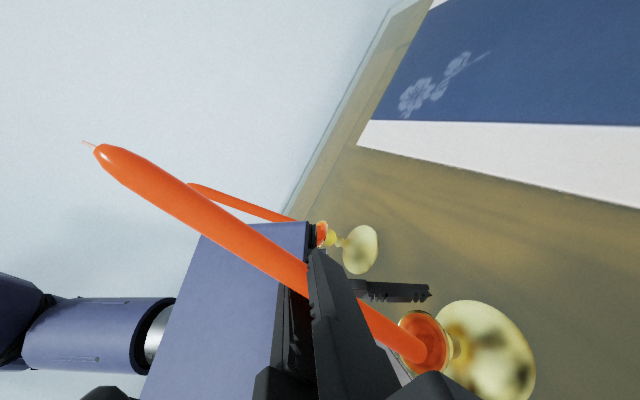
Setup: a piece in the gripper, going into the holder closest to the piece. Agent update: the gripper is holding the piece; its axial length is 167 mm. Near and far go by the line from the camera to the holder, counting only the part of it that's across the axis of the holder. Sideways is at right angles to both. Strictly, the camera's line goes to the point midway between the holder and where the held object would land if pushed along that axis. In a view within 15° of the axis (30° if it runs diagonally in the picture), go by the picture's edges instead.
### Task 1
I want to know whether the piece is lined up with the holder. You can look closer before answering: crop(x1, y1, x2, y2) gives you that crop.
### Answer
crop(360, 230, 530, 400)
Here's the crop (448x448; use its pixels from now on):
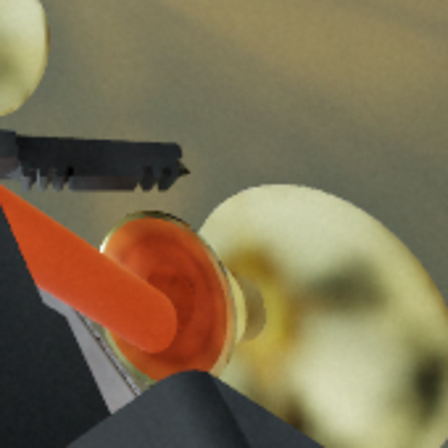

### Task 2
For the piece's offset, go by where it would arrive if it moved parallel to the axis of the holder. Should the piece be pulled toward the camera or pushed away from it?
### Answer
pushed

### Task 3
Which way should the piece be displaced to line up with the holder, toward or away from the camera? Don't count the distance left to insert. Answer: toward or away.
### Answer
away
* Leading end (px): [152, 321]
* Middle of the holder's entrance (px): [156, 295]
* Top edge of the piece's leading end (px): [153, 290]
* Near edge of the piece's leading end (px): [179, 325]
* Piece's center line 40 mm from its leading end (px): [31, 243]
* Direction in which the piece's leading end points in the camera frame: [0.71, 0.60, 0.36]
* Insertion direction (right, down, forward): [0.81, 0.36, 0.47]
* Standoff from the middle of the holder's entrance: 11 mm
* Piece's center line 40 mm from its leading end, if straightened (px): [15, 309]
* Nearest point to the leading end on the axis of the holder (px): [126, 292]
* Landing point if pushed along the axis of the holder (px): [182, 323]
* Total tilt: 16°
